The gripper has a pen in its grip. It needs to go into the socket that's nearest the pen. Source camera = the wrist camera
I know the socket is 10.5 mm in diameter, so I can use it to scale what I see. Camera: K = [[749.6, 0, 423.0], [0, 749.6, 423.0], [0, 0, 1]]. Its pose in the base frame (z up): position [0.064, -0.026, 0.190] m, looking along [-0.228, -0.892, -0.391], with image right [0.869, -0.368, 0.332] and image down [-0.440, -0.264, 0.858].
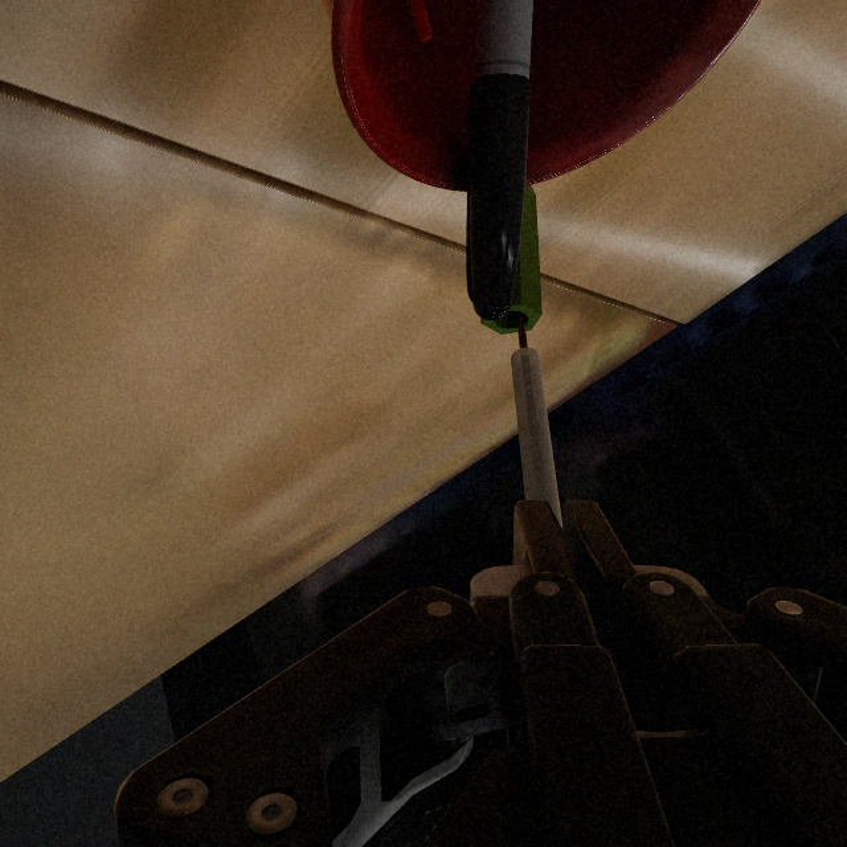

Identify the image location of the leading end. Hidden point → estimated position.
(520, 318)
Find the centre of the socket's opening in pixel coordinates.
(511, 319)
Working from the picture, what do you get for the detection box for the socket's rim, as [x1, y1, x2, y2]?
[493, 310, 528, 328]
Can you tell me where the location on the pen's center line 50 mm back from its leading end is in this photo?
(536, 455)
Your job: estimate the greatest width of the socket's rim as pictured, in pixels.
35 px
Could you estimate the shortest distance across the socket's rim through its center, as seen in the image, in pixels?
18 px
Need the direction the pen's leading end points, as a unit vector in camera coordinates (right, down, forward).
[0.00, -0.78, 0.63]
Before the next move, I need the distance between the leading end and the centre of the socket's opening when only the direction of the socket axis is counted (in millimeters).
3.0 mm
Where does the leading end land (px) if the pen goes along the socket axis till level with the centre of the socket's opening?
(520, 309)
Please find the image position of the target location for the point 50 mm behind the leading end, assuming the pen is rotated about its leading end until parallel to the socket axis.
(526, 479)
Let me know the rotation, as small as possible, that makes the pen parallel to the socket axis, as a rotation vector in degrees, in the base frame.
[14, -7, 6]
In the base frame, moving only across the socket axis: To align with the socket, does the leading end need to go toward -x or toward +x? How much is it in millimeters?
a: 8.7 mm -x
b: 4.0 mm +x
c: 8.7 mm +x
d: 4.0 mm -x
d
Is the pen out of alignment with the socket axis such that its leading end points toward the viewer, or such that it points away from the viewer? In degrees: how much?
away, 16°
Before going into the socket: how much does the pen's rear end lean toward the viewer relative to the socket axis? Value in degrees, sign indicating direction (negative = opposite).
16
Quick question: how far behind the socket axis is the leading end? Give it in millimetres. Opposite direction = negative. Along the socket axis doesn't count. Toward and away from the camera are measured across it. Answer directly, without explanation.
-5.6
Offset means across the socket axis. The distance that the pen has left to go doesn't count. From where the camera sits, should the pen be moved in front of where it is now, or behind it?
behind
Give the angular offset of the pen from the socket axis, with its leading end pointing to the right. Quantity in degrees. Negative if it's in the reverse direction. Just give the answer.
-3
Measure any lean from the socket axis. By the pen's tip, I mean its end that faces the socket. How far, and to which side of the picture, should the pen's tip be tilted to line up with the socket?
3° to the right
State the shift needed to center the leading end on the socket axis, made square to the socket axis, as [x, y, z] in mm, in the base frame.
[-4.0, -4.8, -0.9]
